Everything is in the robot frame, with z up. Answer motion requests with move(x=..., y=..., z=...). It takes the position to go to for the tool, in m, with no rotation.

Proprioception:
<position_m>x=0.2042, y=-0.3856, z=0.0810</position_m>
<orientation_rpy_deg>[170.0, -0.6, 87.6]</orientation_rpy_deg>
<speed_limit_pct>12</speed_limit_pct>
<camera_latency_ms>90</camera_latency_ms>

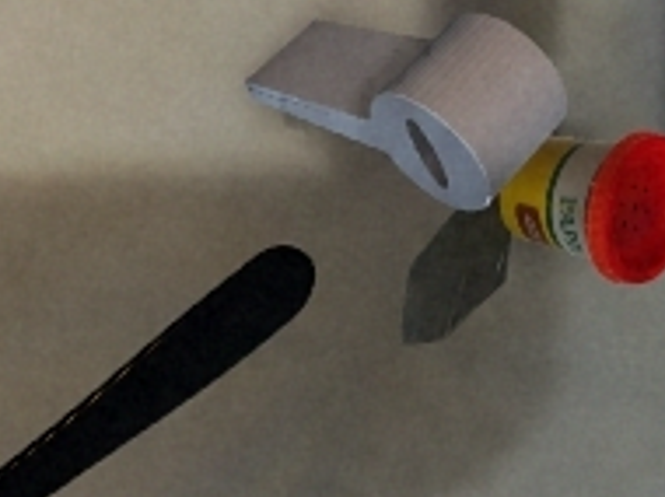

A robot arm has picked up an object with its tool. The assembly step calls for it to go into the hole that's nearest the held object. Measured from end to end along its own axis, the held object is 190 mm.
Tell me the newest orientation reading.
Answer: [170.0, -0.6, 87.6]

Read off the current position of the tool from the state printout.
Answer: x=0.2042, y=-0.3856, z=0.0810
